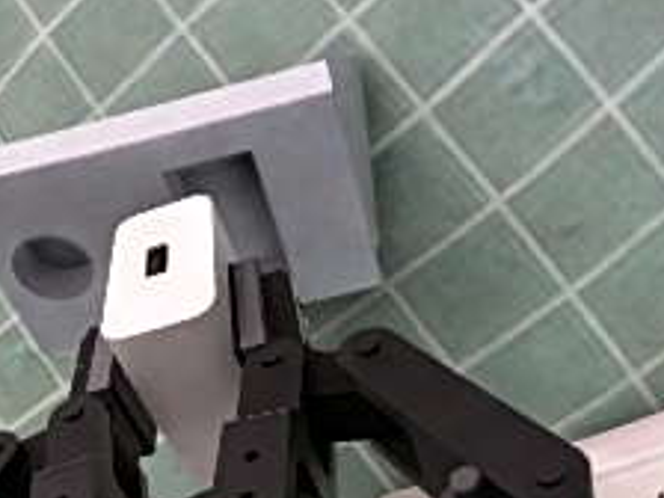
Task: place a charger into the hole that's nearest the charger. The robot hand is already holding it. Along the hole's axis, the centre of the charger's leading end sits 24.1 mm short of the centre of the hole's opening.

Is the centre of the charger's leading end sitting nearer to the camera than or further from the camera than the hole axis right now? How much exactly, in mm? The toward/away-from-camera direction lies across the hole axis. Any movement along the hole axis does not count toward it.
Nearer, 0.9 mm

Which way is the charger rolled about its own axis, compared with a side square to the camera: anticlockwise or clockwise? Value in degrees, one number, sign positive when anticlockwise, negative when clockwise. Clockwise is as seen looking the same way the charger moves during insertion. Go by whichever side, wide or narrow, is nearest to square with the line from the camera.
+20

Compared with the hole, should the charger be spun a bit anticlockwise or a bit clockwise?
clockwise

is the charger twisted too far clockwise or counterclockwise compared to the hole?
counterclockwise

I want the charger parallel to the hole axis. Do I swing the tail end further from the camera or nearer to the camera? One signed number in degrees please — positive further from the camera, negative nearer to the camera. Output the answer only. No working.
+5

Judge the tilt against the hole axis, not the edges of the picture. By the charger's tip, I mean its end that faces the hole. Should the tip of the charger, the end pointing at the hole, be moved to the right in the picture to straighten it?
Yes

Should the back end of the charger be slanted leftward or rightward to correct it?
It should be slanted leftward.
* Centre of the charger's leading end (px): [198, 279]
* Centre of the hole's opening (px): [231, 229]
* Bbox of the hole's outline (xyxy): [161, 149, 294, 299]
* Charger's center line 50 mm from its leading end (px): [199, 407]
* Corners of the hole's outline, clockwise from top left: [161, 172], [251, 149], [294, 281], [213, 299]
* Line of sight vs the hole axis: 37°
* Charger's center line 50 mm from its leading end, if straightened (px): [190, 421]
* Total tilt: 6°
